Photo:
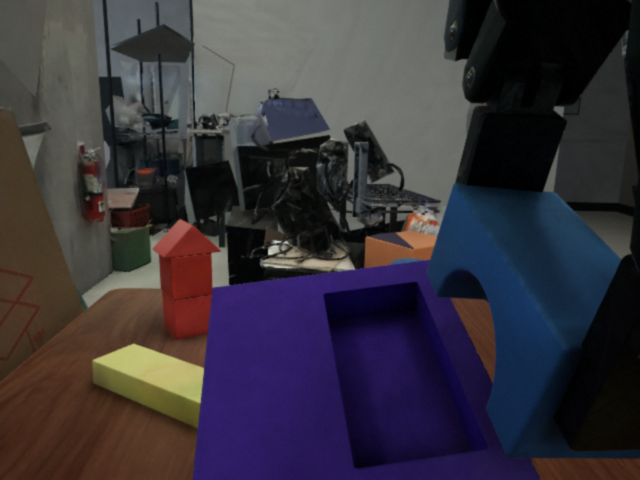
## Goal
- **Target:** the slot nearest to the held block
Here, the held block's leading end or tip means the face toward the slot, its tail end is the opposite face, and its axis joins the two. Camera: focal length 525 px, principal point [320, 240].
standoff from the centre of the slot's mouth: 10 mm
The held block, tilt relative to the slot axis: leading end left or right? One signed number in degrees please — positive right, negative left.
-12
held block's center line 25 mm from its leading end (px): [552, 266]
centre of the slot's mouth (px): [391, 357]
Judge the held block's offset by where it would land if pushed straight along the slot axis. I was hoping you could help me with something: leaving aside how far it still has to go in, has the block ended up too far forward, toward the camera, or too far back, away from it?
forward
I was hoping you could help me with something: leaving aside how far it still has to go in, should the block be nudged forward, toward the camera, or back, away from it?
back
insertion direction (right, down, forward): [0.08, 0.83, 0.55]
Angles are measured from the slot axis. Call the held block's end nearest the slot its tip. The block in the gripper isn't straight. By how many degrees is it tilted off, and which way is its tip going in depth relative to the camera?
4°, tip toward the camera
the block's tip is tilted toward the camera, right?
yes
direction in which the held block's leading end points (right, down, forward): [-0.14, 0.84, 0.53]
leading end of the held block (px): [513, 349]
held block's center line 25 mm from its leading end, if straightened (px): [528, 267]
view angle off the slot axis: 44°
